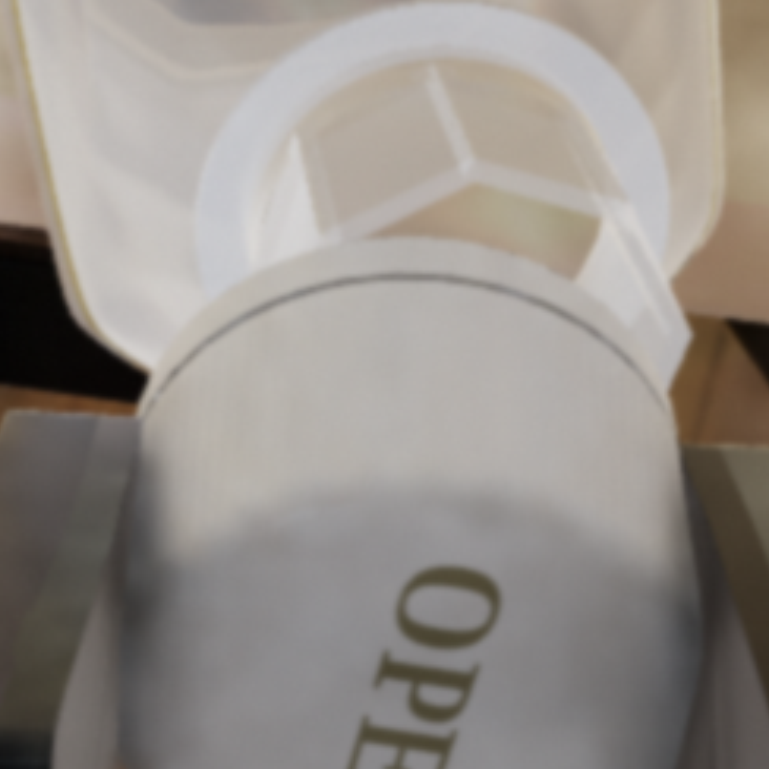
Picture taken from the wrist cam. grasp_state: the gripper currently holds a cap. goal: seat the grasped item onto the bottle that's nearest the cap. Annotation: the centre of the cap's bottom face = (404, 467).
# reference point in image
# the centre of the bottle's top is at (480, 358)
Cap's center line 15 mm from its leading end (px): (407, 642)
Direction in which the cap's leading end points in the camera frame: [-0.02, -0.55, 0.84]
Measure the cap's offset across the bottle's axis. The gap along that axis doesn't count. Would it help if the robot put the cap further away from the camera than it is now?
No
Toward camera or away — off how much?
1 mm away from the camera.
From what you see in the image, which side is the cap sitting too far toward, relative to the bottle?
The left
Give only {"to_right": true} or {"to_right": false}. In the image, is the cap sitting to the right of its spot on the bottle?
{"to_right": false}
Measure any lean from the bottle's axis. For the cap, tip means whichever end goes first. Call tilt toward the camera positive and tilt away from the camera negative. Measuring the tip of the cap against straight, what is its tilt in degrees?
+4°
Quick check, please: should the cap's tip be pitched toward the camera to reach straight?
No
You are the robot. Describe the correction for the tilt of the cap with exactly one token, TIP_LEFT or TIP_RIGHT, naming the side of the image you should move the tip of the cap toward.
TIP_LEFT
